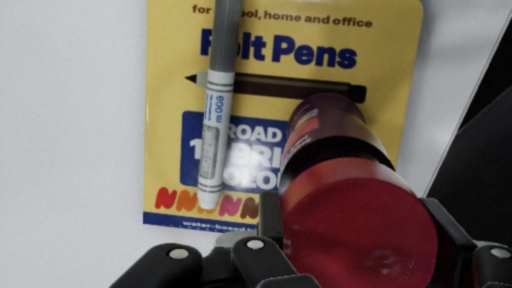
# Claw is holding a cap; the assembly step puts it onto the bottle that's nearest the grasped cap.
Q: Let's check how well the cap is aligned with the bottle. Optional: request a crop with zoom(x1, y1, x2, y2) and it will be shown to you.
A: zoom(180, 28, 440, 288)
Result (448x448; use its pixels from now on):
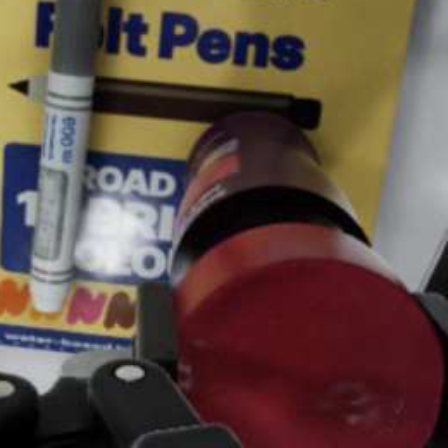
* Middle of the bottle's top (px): (276, 304)
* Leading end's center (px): (286, 342)
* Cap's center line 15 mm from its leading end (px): (299, 378)
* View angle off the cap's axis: 27.1°
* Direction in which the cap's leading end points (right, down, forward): [0.03, -0.27, 0.96]
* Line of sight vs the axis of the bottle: 24.9°
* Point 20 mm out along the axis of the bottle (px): (284, 345)
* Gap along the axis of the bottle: 25.1 mm
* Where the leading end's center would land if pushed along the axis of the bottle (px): (276, 290)
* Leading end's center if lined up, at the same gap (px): (286, 357)

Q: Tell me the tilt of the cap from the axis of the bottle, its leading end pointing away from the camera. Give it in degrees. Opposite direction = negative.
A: 0.6

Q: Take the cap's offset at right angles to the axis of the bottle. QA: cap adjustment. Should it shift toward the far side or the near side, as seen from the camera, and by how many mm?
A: Far side, 3.3 mm

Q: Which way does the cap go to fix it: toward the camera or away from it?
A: Away from the camera, 3.3 mm.
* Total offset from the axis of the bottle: 3.3 mm
